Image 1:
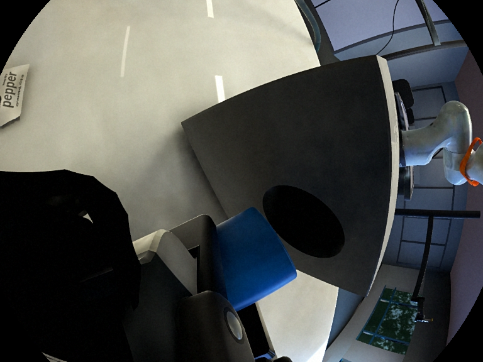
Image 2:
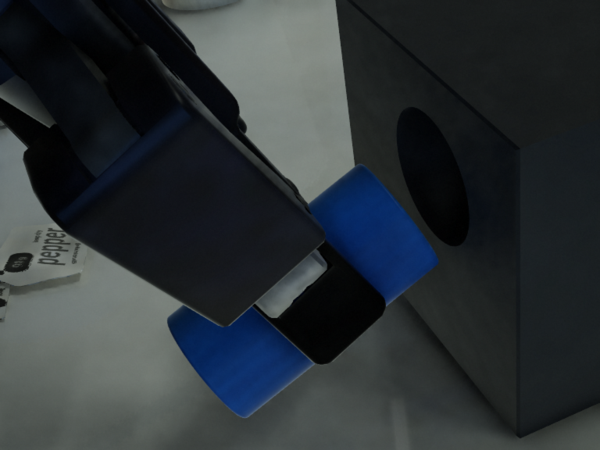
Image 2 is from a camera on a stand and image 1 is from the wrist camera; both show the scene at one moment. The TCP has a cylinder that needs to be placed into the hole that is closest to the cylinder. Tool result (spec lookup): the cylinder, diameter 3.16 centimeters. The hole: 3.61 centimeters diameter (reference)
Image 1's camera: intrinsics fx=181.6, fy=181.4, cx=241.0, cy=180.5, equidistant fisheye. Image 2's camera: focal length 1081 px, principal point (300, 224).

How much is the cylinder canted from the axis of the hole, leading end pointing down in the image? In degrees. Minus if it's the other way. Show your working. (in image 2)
Leading end at (400, 212)
50 mm back along its center line: (239, 341)
If it were straight, that would be at (208, 285)
The difference has a component of 65.4 px down in the image
At about 4.23 px/mm, that's 65.4 / 4.23 = 15.5 mm
Its rear end leans asin(15.5 / 50) = 18° that way, so its leading end points up in the image
Answer: -18
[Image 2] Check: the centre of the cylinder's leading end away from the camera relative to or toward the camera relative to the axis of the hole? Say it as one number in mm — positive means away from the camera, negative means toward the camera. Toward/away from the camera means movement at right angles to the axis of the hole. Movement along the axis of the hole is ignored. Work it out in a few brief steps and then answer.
Image 2: leading end at (400, 212), hole at (431, 177)
Image 1: leading end at (274, 242), hole at (299, 225)
Let g be the gap along the axis, d the offset away from image 2's camera, and s the offset downward in image 2
s ≈ 5.2 mm
In image 2 it looks 9.9 mm out along the axis: 0.93 g + 0.36 d = 9.9
In image 1 it looks -3.6 mm across the axis (right is positive): -0.97 d - 0.24 s = -3.6
Solving: g = 9.7 mm, d = 2.4 mm
Answer: 2.4
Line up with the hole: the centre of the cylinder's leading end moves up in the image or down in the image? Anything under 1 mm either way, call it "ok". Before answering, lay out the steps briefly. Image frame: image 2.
Leading end at (400, 212), hole at (431, 177)
Gap along the axis ≈ 9.7 mm
Pushed straight in, it lands at (435, 198)
Its miss has a component of 21.3 px down in the image
Scale that way ≈ 4.11 px/mm
Offset = 21.3 / 4.11 = 5.2 mm
Answer: Up
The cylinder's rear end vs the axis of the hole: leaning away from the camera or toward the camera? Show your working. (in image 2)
If it were straight, the cylinder would be seen about 71° from end-on
It's seen about 86° from end-on
Its rear end leans 86 - 71 = 15° away from the camera, so its leading end points toward the camera
Answer: Away
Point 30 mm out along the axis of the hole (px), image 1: (244, 287)
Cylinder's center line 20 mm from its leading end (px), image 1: (227, 268)
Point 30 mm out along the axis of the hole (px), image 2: (319, 219)
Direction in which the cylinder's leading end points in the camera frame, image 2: [0.78, -0.63, 0.00]
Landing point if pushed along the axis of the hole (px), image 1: (289, 225)
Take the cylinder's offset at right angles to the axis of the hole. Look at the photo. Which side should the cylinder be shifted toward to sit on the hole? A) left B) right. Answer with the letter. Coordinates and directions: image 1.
B
